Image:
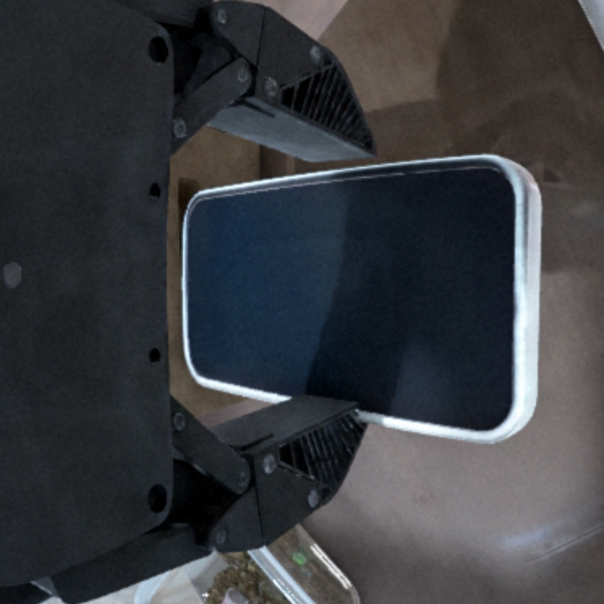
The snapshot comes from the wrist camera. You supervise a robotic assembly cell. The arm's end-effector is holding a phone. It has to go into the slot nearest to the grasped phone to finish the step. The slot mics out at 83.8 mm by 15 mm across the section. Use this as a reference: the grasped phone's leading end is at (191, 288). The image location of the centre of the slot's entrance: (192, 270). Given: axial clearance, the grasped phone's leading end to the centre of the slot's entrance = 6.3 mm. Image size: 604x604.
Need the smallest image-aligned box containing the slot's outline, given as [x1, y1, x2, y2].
[177, 176, 213, 367]
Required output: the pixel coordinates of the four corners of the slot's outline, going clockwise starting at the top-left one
(177, 176), (200, 180), (213, 361), (191, 367)
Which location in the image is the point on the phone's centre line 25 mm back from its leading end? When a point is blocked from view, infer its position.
(223, 289)
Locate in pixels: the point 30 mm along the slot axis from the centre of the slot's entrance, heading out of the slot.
(239, 262)
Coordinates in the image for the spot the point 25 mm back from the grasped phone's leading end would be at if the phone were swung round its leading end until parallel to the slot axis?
(231, 282)
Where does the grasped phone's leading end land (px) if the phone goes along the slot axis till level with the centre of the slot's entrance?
(182, 289)
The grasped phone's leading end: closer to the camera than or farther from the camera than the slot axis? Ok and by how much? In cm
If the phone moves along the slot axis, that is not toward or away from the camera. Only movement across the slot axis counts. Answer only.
0.85 cm closer
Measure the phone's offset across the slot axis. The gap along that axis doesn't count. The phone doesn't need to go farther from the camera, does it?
Yes, it does.
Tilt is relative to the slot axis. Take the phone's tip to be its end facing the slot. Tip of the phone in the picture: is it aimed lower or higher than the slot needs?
higher
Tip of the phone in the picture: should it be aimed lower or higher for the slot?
lower
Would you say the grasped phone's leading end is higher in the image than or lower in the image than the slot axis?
Lower
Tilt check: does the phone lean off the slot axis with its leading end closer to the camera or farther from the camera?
Farther
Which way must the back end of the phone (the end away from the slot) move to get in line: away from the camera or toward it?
Away from the camera
